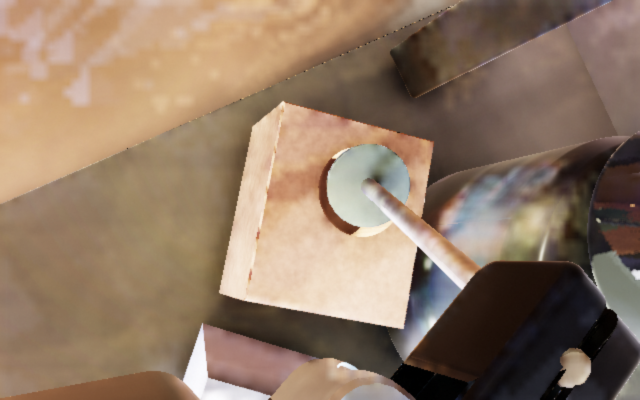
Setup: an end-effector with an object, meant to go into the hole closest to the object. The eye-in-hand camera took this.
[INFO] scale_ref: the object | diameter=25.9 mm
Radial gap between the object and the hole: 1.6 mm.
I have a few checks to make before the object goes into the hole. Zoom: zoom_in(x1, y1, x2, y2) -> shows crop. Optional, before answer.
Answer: zoom_in(230, 0, 600, 370)
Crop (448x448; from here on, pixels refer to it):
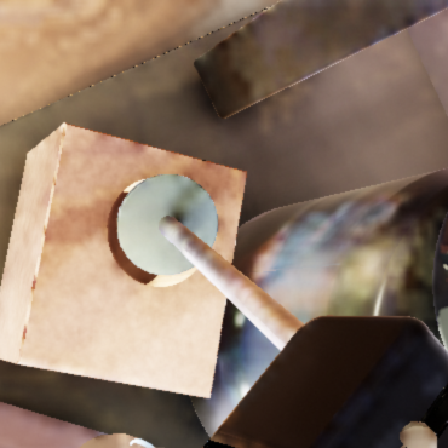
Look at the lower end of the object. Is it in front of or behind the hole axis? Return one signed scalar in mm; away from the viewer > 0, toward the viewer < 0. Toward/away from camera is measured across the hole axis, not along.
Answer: -1.6
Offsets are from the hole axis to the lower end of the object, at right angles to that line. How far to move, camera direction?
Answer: 1.6 mm away from the camera.
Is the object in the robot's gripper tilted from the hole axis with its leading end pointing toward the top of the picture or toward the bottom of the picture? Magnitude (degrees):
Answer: Up, 13°
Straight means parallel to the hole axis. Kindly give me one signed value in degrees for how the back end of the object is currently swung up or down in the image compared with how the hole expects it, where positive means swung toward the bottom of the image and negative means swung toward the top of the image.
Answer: +13°
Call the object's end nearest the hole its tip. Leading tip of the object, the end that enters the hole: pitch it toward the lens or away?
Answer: Toward the lens
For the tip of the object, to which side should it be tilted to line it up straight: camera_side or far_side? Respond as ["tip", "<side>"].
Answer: ["tip", "camera_side"]
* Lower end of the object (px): [166, 224]
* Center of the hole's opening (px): [159, 231]
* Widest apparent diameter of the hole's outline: 109 px
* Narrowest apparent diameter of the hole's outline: 101 px
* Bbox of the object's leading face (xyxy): [115, 173, 216, 274]
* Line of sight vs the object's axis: 15°
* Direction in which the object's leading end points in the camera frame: [-0.12, -0.19, 0.97]
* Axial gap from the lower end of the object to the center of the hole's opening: 10.1 mm
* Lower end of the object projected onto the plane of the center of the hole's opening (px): [152, 228]
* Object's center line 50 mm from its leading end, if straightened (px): [261, 199]
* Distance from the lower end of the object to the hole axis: 2.1 mm
